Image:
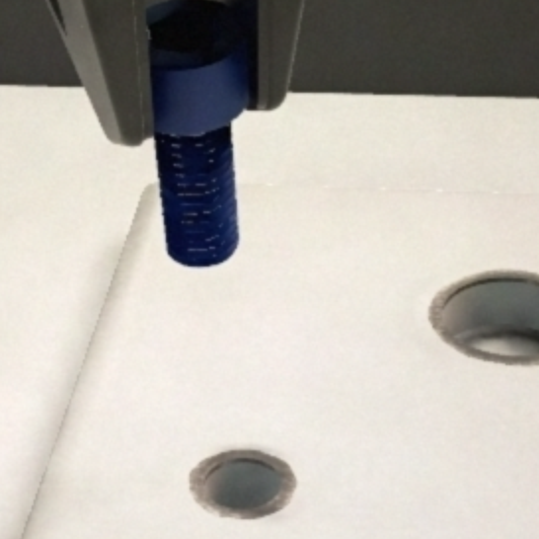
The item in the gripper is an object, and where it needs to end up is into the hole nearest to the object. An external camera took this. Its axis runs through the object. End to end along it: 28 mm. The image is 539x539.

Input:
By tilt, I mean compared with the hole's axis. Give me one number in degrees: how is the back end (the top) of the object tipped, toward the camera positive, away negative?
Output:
+9.4°
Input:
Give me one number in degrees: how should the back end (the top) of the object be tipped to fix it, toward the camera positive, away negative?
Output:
-9.4°
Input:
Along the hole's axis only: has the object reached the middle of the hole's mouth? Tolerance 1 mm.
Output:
No
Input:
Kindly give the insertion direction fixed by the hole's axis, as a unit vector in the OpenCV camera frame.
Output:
[0.07, 0.80, 0.60]
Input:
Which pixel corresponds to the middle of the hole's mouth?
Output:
(242,483)
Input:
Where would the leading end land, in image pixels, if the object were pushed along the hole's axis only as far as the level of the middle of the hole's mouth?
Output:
(216,465)
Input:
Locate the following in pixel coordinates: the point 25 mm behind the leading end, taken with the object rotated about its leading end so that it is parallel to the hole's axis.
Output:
(189,35)
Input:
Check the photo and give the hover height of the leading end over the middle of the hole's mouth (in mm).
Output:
31.7 mm
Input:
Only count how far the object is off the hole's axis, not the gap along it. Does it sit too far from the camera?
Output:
Yes.
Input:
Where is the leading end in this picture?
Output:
(203,246)
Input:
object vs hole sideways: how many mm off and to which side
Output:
3.0 mm, left
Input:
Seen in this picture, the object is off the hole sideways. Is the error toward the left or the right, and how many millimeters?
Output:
Toward the left, 3.0 mm
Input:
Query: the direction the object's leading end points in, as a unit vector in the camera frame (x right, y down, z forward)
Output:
[0.09, 0.69, 0.72]
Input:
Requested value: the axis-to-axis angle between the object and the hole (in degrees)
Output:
9.5°
